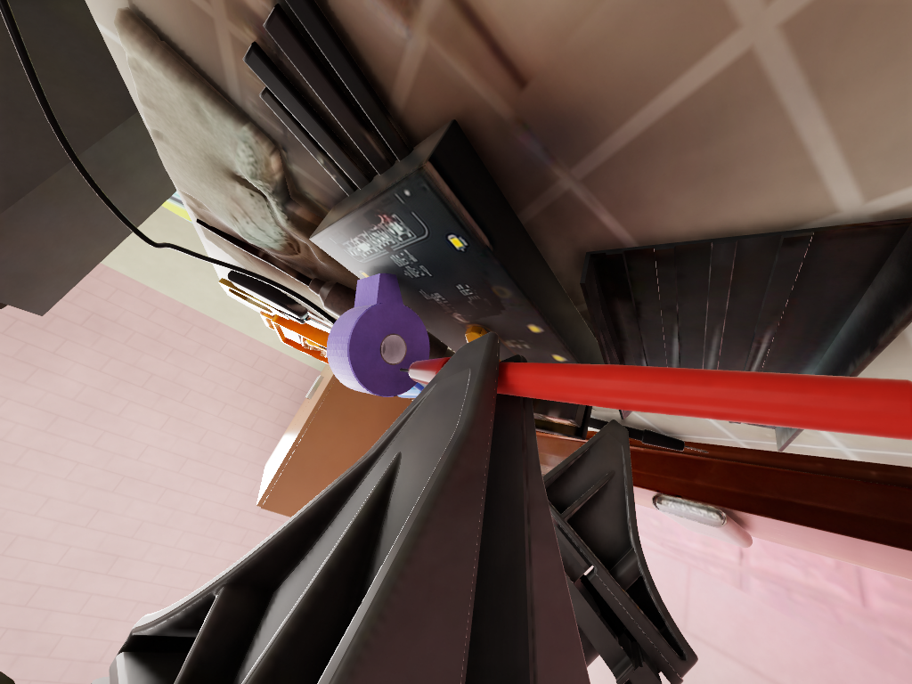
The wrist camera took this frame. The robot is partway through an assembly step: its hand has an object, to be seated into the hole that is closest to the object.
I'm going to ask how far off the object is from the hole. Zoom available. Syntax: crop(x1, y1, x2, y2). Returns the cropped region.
crop(370, 310, 490, 430)
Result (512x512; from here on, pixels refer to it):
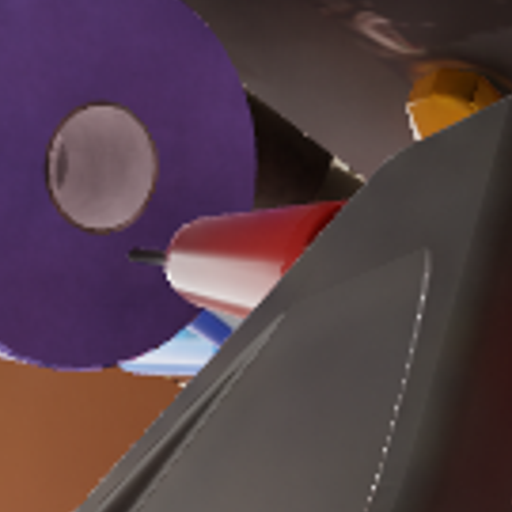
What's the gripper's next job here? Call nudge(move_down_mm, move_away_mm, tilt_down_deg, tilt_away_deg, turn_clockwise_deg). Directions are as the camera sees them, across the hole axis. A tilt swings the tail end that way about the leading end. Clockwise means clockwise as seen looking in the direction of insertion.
nudge(-7.9, -2.3, 1, 8, 0)
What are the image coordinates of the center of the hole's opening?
[103, 167]
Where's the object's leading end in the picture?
[127, 255]
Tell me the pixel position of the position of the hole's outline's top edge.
[108, 106]
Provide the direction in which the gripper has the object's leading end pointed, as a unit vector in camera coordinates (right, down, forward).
[-0.60, 0.04, 0.80]
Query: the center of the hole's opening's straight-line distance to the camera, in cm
12.2 cm
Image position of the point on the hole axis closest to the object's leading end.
[114, 167]
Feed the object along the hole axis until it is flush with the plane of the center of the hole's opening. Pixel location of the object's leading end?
[117, 254]
